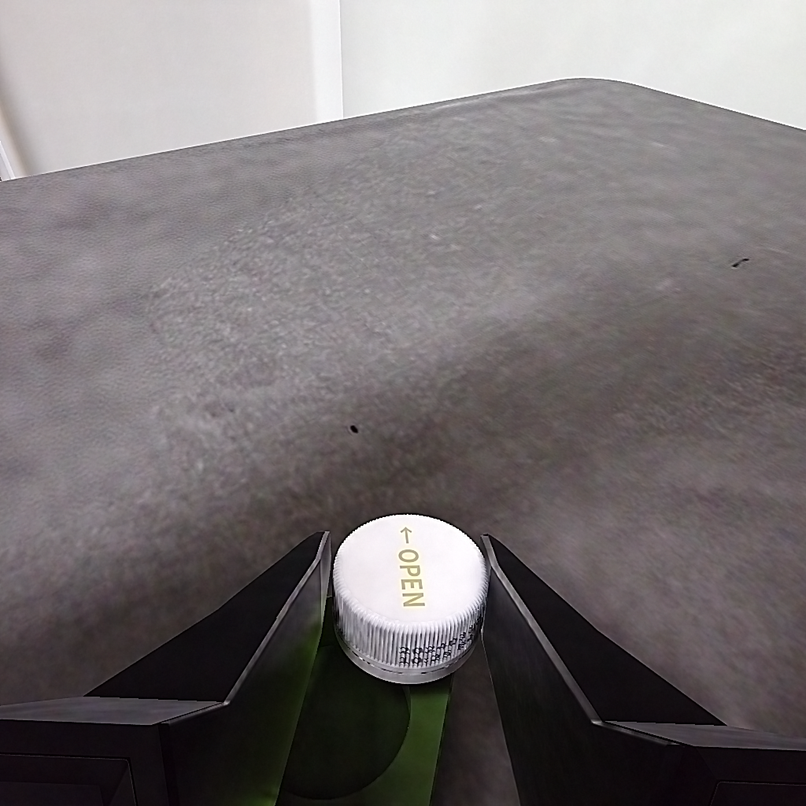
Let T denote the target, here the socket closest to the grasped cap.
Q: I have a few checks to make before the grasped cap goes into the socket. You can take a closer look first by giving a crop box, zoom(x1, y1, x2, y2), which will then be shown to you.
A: zoom(120, 336, 590, 806)
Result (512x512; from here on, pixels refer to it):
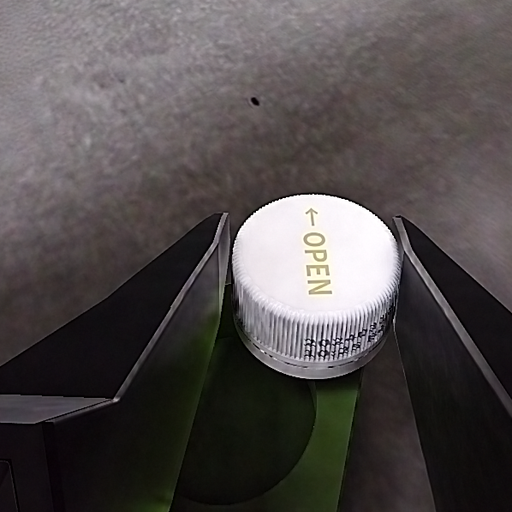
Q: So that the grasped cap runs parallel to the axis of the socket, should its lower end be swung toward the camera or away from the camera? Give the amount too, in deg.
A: 11° away
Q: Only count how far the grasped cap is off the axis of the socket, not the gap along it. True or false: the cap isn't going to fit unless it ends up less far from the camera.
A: True
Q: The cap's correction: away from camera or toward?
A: Toward the camera.
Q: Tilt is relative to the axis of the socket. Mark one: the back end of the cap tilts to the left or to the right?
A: right
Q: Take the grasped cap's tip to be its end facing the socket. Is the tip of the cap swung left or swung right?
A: It's swung left.
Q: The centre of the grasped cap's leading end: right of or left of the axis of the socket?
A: right
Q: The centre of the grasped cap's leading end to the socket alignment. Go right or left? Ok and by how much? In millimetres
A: 16.0 mm left
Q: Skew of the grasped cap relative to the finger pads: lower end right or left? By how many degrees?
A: 1° left
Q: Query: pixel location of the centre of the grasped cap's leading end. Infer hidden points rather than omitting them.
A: (312, 305)
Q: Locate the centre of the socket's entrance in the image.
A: (228, 400)
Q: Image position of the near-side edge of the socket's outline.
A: (227, 505)
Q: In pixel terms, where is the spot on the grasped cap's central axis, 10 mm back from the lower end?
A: (315, 268)
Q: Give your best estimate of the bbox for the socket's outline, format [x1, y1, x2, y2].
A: [138, 315, 316, 505]
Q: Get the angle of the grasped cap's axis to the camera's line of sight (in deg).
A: 39
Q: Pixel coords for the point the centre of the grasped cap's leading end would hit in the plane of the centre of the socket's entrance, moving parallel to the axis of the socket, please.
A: (311, 320)
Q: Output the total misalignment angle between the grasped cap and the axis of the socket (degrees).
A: 12
